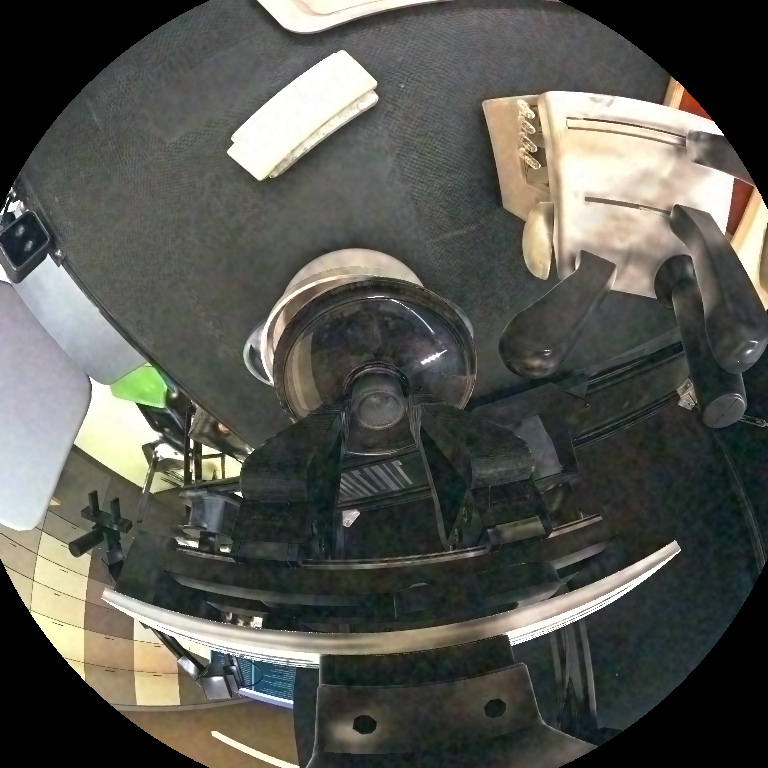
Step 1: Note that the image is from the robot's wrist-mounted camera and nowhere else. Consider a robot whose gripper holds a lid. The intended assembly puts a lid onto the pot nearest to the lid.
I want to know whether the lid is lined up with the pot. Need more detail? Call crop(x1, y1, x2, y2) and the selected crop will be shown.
crop(210, 150, 550, 490)
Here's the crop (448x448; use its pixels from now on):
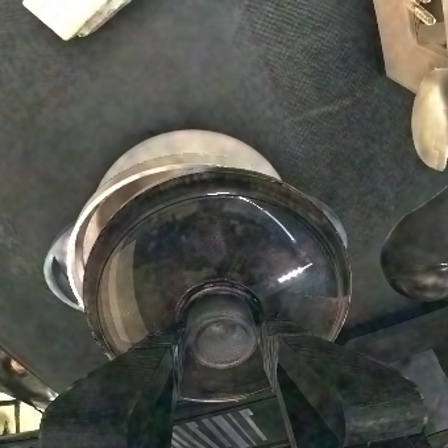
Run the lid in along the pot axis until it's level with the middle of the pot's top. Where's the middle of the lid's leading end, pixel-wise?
(216, 276)
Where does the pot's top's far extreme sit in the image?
(199, 354)
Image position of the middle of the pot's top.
(192, 280)
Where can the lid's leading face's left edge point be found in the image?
(88, 308)
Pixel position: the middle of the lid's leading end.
(218, 300)
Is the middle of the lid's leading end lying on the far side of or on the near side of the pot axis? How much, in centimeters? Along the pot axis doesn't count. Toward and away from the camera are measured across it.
near side, 0.11 cm
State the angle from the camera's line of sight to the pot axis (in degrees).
43°
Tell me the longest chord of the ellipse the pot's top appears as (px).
251 px
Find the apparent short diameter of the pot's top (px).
189 px
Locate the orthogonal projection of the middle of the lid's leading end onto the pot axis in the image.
(193, 303)
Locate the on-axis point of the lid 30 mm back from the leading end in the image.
(223, 344)
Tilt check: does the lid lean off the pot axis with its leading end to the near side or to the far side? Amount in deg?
far side, 14°
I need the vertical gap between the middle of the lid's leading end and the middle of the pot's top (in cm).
1.48 cm
